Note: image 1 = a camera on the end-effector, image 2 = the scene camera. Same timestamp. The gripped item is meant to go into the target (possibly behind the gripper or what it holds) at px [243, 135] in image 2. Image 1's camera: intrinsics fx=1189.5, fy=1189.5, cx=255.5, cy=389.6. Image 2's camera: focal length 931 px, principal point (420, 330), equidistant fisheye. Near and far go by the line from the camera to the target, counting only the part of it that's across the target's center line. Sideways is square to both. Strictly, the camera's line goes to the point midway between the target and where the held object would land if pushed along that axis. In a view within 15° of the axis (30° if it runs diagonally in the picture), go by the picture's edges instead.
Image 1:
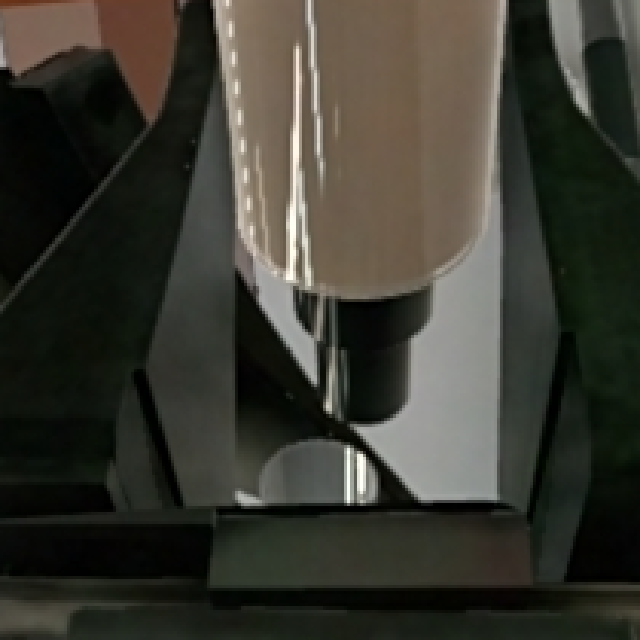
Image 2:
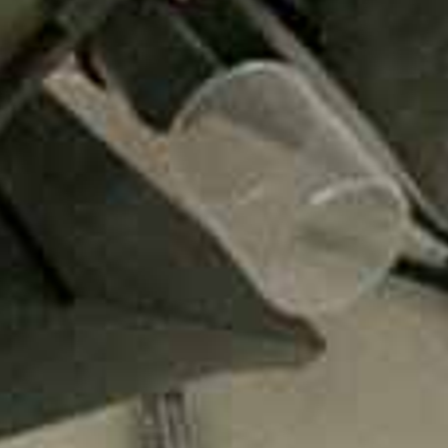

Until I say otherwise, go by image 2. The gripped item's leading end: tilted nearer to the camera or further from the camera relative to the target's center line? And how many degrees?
1° further
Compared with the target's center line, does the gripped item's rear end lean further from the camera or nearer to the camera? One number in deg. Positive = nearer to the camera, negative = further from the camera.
1
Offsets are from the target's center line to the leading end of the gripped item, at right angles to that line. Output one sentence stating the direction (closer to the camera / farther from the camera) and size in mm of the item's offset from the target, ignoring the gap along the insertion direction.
The item is 8 mm farther from the camera.
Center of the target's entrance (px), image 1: (318, 484)
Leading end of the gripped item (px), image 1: (364, 395)
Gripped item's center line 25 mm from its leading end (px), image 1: (362, 285)
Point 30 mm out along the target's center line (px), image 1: (313, 374)
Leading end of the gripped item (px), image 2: (179, 95)
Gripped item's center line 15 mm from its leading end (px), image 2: (145, 52)
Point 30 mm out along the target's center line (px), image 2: (163, 37)
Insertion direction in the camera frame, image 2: [0.55, 0.66, -0.51]
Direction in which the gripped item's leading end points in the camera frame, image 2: [0.57, 0.66, -0.49]
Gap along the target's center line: 25 mm
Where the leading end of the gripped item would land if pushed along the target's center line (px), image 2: (248, 183)
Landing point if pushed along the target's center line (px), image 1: (364, 487)
